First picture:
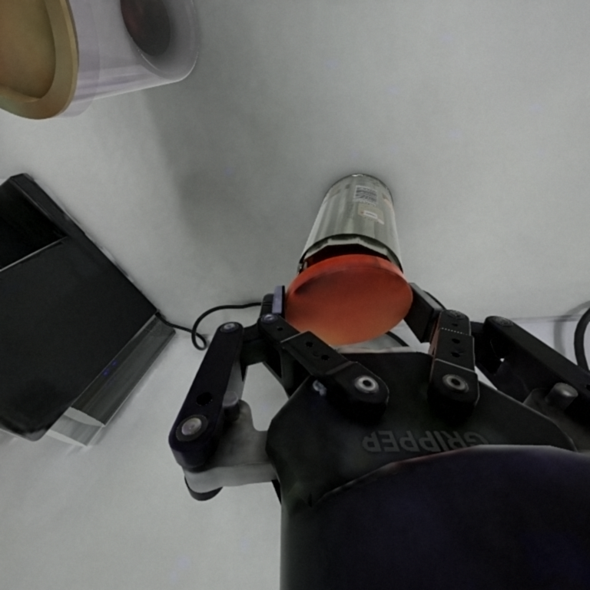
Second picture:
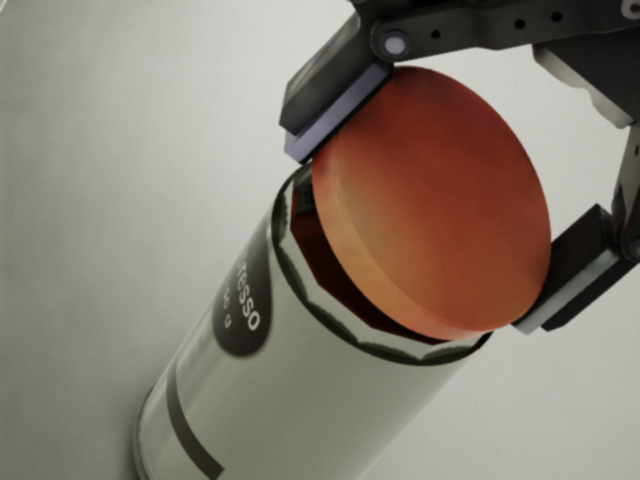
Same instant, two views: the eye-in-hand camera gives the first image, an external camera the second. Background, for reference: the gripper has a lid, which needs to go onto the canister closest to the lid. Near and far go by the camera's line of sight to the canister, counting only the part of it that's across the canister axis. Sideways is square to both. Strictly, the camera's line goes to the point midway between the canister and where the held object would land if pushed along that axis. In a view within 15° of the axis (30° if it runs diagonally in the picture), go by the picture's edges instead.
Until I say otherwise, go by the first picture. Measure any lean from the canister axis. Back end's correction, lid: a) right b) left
b

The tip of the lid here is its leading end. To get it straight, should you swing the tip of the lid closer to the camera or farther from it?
farther
